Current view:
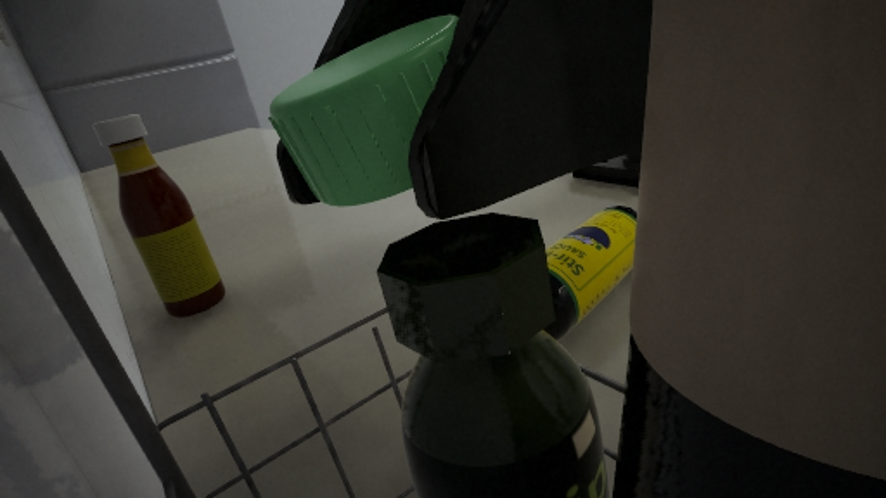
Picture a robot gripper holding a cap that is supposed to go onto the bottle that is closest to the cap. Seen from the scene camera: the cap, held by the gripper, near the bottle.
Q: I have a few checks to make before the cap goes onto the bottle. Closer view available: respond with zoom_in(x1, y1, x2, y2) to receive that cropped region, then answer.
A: zoom_in(220, 0, 650, 430)
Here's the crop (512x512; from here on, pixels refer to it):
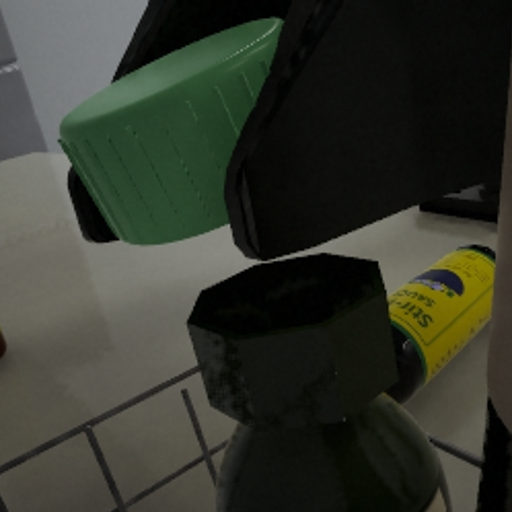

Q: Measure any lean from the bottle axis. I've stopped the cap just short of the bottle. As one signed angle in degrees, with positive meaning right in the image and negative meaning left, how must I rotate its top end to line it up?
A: 11°

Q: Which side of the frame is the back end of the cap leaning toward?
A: Left

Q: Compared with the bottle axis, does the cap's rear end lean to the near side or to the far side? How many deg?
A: near side, 8 deg

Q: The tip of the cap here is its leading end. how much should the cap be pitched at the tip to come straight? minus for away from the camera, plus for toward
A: +8°

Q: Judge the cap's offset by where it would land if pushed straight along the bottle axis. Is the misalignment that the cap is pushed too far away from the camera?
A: Yes

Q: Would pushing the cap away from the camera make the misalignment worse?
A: Yes

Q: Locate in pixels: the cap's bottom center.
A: (221, 180)

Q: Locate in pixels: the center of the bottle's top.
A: (284, 289)

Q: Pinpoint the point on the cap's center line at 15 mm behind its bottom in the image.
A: (178, 88)

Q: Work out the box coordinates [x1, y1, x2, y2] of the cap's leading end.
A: [115, 124, 332, 247]

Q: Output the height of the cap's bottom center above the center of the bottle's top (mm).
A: 16 mm

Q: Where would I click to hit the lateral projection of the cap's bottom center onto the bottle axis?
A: (262, 184)

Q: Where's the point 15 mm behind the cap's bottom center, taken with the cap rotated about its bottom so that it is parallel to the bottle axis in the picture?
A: (197, 80)

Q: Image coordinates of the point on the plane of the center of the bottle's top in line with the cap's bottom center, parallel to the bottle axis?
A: (244, 277)
